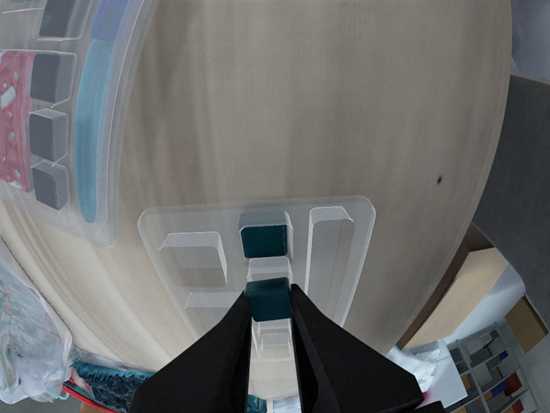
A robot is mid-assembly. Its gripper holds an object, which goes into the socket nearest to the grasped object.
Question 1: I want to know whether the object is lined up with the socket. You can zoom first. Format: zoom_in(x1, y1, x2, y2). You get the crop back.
zoom_in(230, 250, 330, 350)
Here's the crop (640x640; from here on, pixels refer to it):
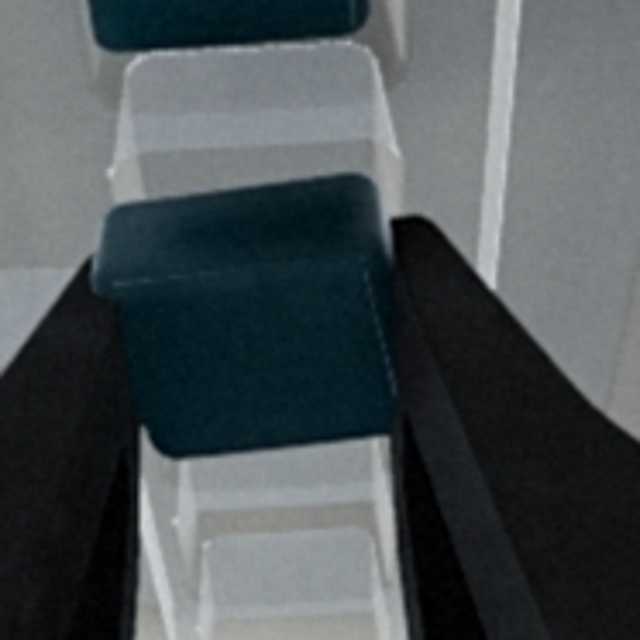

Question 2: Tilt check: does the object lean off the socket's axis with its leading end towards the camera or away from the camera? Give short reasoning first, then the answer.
If it were straight, the object would be seen about 53° from end-on
It's seen about 43° from end-on
Its rear end leans 53 - 43 = 10° towards the camera, so its leading end points away from the camera
Answer: Away

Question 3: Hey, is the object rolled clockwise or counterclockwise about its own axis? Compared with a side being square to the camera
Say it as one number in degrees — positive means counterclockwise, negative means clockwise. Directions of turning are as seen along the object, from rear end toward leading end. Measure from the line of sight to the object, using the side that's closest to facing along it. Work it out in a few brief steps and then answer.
Across its leading end, its midline runs from [132, 292] to [395, 257]
Square to the camera, that would run from [128, 271] to [397, 278]
So it's rolled about 12° counterclockwise
Answer: 12

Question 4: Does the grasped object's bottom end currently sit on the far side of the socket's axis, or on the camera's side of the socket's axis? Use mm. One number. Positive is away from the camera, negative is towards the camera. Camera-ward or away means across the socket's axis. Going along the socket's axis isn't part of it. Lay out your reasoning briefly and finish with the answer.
Leading end at [262, 276], socket at [261, 246]
Gap along the axis ≈ 5.1 mm
Pushed straight in, it lands at [259, 224]
Its miss has a component of 21.4 px towards the camera
Scale that way ≈ 7.92 px/mm
Offset = 21.4 / 7.92 = 2.7 mm
Answer: -2.7

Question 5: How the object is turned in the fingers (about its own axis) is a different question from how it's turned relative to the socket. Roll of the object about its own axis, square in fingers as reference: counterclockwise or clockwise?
Counterclockwise

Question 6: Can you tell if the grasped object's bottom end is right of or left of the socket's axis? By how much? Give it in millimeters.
0.0 mm

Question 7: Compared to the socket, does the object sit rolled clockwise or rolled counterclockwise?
Counterclockwise

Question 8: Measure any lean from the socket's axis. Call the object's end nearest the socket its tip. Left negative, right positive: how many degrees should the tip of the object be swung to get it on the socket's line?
-3°
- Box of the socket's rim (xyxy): [103, 138, 405, 335]
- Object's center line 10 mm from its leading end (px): [260, 371]
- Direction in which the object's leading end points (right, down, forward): [0.00, -0.37, 0.93]
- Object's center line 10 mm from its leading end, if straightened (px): [268, 385]
